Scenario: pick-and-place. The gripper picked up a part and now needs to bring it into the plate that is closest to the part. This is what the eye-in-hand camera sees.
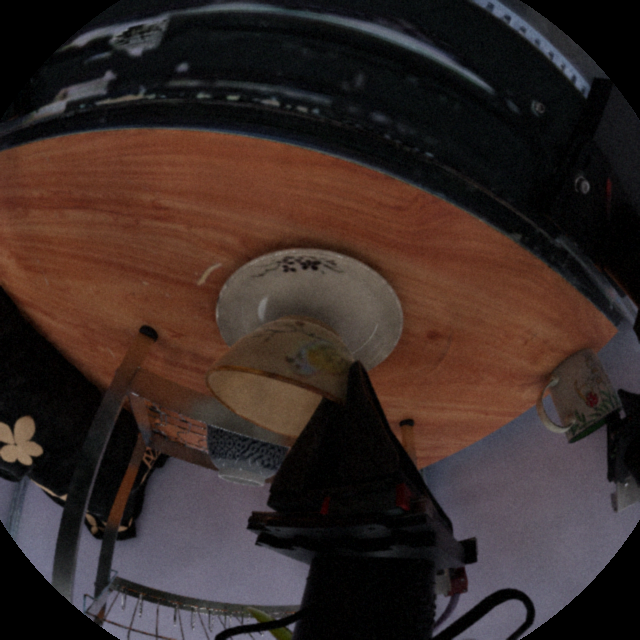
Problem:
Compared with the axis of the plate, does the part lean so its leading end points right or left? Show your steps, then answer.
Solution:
Leading end at x=306, y=340
50 mm back along its center line: x=288, y=397
If it were straight, that would be at x=300, y=396
The difference has a component of 12.8 px left
At about 1.49 px/mm, that's 12.8 / 1.49 = 8.6 mm
Its tail end leans asin(8.6 / 50) = 10° that way, so its leading end points right
Answer: Right

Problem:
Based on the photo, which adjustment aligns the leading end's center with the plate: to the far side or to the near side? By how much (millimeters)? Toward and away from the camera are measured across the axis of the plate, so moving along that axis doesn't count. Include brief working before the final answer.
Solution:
Leading end at x=306, y=340, plate at x=309, y=333
Gap along the axis ≈ 7.6 mm
Pushed straight in, it lands at x=307, y=333
Its miss has a component of 0.3 px to the far side
Scale that way ≈ 0.84 px/mm
Offset = 0.3 / 0.84 = 0.4 mm
Answer: Near side, 0.4 mm

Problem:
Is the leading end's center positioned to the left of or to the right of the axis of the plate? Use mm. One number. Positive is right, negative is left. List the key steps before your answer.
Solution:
Leading end at x=306, y=340, plate at x=309, y=333
Gap along the axis ≈ 7.6 mm
Pushed straight in, it lands at x=307, y=333
Its miss has a component of 2.1 px left
Scale that way ≈ 1.25 px/mm
Offset = 2.1 / 1.25 = 1.7 mm
Answer: -1.7

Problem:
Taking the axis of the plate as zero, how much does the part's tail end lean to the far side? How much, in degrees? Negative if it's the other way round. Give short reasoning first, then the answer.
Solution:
If it were straight, the part would be seen about 49° from end-on
It's seen about 55° from end-on
Its tail end leans 55 - 49 = 6° to the far side, so its leading end points to the near side
Answer: 6
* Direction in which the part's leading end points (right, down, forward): [0.23, -0.73, 0.64]
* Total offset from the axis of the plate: 1.7 mm
